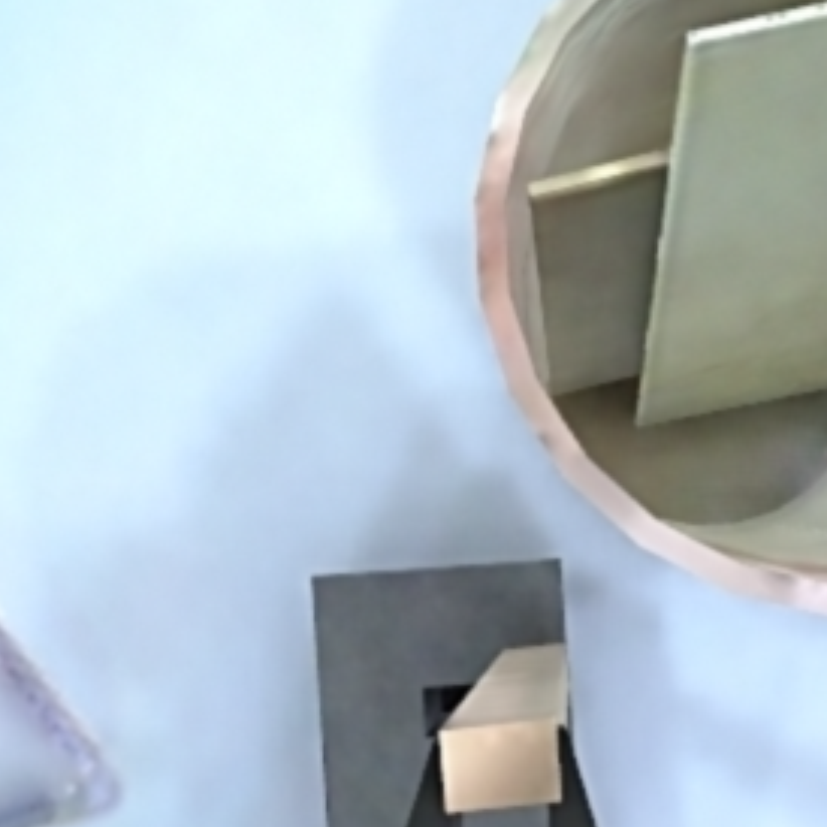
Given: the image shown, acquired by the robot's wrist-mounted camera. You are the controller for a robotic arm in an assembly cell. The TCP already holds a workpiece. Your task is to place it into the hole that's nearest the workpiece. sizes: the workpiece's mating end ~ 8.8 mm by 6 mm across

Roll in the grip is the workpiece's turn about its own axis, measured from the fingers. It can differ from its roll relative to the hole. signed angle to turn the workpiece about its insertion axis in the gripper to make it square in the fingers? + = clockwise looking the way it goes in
+5°

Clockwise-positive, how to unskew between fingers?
+5°

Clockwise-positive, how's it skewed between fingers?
-5°

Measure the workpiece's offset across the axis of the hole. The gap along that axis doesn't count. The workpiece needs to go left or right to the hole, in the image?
Left

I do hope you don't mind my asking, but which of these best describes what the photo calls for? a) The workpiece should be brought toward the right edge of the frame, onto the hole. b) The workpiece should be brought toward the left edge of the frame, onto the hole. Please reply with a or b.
b

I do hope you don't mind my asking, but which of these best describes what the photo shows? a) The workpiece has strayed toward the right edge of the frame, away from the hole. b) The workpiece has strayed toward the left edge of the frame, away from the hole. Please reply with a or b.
a

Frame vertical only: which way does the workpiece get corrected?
Toward the bottom

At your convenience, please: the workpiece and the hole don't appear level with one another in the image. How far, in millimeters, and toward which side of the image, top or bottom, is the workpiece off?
Toward the top, 6.2 mm
